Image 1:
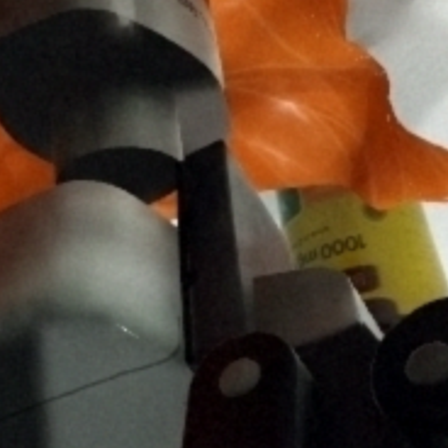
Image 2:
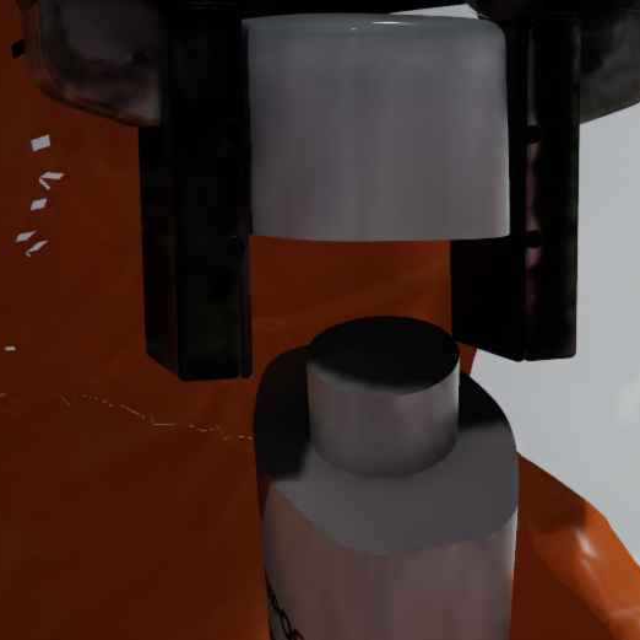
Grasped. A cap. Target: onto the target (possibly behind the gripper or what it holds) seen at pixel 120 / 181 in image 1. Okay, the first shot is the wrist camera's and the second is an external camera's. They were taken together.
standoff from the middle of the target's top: 1.81 cm
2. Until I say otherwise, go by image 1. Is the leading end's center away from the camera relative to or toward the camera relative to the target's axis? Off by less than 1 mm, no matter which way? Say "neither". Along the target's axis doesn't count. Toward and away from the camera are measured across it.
away
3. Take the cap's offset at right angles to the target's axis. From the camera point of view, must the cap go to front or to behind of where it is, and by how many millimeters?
To front, 3.6 mm
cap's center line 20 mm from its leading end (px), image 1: (116, 433)
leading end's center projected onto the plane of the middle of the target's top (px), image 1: (107, 195)
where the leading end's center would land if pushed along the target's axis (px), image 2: (360, 367)
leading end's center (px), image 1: (119, 314)
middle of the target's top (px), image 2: (383, 352)
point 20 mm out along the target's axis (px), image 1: (134, 316)
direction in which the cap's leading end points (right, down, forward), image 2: [0.00, 0.99, 0.16]
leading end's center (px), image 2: (357, 228)
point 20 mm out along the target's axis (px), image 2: (381, 200)
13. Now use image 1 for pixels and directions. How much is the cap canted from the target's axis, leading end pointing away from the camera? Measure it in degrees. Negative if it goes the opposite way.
24
